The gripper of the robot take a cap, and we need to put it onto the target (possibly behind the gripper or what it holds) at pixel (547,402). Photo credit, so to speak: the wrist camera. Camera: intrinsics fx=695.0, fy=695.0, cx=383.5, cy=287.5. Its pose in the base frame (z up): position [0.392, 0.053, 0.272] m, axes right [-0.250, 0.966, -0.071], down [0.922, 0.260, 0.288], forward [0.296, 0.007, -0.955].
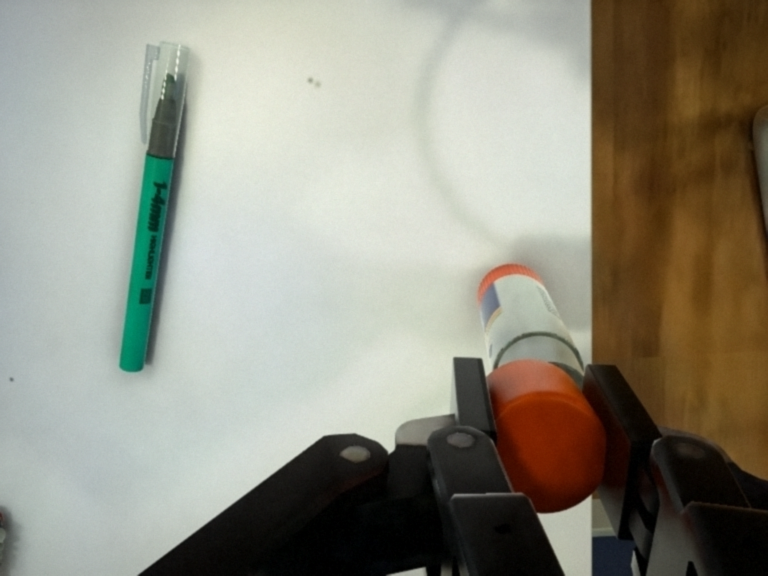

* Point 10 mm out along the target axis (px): (553, 419)

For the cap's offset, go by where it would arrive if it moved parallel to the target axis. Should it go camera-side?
No.

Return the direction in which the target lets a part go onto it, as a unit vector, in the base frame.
[0.00, 0.00, -1.00]

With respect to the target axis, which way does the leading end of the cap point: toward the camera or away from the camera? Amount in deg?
Away, 6 degrees

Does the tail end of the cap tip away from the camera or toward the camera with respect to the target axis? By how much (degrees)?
Toward, 6 degrees
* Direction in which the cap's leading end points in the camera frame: [0.06, -0.17, 0.98]
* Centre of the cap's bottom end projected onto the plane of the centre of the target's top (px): (518, 381)

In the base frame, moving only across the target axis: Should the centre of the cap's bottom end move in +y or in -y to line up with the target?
+y
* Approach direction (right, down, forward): [0.07, -0.29, 0.96]

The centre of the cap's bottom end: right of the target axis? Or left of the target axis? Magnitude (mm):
Left, 5.8 mm

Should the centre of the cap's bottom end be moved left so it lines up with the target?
No

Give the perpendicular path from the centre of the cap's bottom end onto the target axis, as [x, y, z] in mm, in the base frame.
[3.6, 9.4, 0.0]
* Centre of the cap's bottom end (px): (527, 413)
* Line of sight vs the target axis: 27 degrees

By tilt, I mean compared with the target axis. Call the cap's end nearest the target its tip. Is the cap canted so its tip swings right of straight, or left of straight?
Left

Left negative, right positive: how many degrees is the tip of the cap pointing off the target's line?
-3°
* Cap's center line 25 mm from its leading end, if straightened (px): (542, 468)
